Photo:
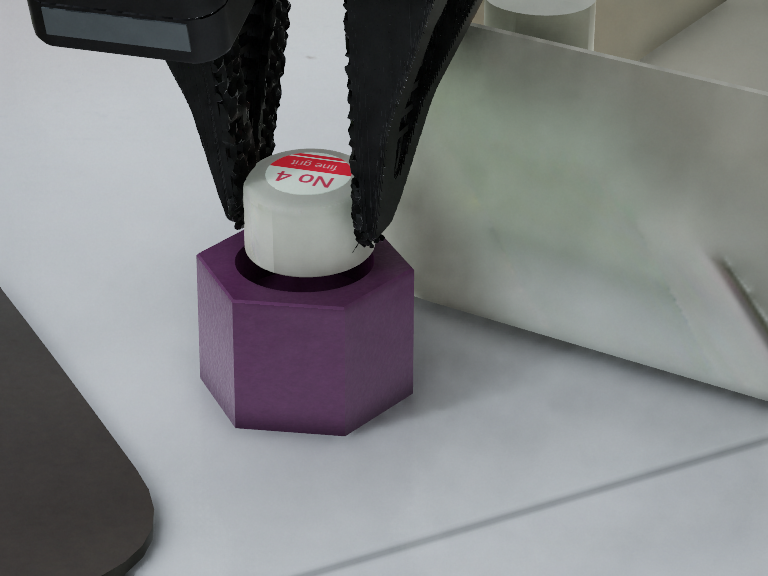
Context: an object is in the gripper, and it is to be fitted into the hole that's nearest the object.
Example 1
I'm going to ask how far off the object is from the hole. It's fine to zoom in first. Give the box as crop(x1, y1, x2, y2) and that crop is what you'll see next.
crop(150, 80, 450, 380)
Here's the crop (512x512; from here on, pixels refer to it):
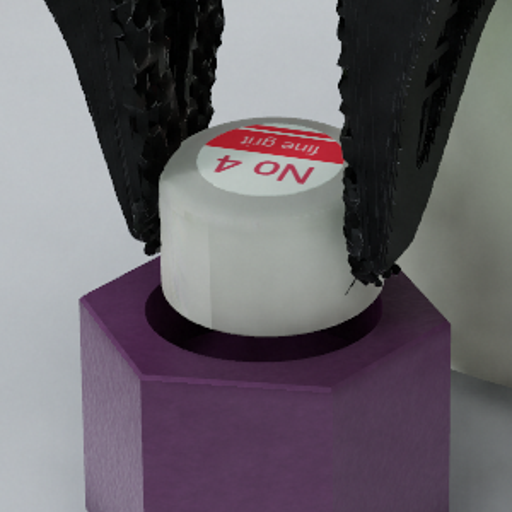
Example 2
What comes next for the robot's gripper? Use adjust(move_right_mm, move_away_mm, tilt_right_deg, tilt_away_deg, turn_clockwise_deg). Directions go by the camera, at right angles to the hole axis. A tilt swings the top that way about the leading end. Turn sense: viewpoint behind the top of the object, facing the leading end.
adjust(-1.3, -3.2, 1, 4, 0)
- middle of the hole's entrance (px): (263, 307)
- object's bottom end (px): (273, 280)
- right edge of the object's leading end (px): (384, 276)
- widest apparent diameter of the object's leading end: 222 px
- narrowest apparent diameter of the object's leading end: 112 px
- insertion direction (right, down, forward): [0.00, 0.89, 0.46]
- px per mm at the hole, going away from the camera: 3.3
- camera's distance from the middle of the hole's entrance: 62.4 cm
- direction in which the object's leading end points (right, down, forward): [0.02, 0.85, 0.52]
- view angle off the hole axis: 63°
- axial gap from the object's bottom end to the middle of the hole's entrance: 3 mm
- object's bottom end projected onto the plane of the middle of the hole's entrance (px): (273, 297)
